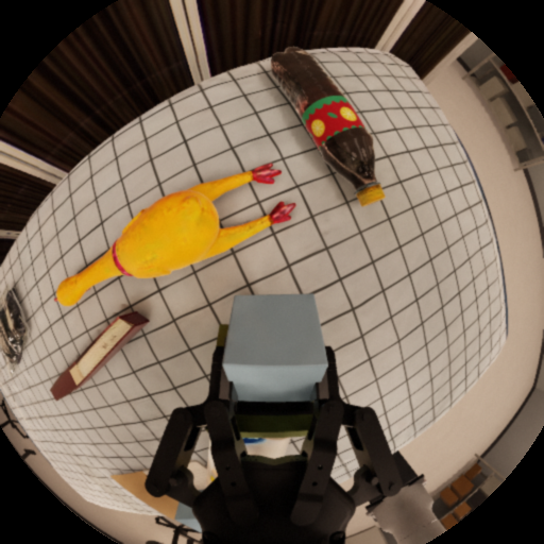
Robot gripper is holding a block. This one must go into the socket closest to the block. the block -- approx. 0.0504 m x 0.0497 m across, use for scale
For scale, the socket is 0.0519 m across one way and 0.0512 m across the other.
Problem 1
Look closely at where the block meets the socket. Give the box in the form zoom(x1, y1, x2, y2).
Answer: zoom(210, 290, 350, 430)
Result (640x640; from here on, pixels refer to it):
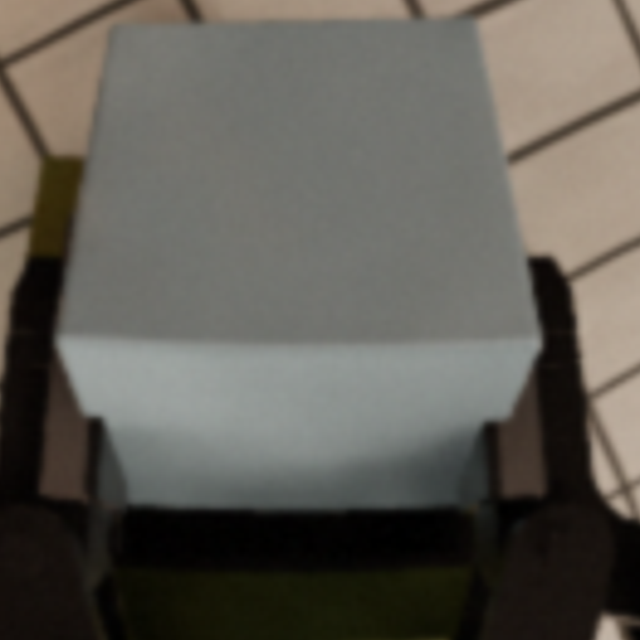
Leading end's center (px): (292, 363)
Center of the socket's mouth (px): (284, 410)
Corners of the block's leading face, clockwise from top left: (143, 230), (437, 228), (471, 507), (116, 510)
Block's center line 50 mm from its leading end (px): (295, 165)
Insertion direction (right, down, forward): [-0.08, 0.81, 0.59]
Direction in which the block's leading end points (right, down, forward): [0.00, 0.80, 0.60]
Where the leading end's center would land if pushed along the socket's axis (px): (286, 392)
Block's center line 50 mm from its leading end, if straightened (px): (330, 160)
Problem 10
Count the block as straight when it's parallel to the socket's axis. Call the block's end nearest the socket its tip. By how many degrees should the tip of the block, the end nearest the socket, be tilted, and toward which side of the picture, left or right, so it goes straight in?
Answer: 4° to the left
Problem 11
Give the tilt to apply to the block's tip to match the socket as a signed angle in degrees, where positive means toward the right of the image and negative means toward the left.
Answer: -4°
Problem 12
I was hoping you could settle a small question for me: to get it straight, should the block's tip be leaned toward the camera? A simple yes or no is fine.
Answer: Yes
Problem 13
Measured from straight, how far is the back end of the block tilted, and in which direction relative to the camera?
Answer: 2°, toward the camera
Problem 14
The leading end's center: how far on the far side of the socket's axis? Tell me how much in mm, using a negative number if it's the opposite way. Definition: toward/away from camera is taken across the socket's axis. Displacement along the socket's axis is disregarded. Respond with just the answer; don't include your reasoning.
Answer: 3.4
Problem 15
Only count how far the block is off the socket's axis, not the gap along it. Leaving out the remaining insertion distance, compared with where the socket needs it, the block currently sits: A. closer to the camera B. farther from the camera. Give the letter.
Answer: B
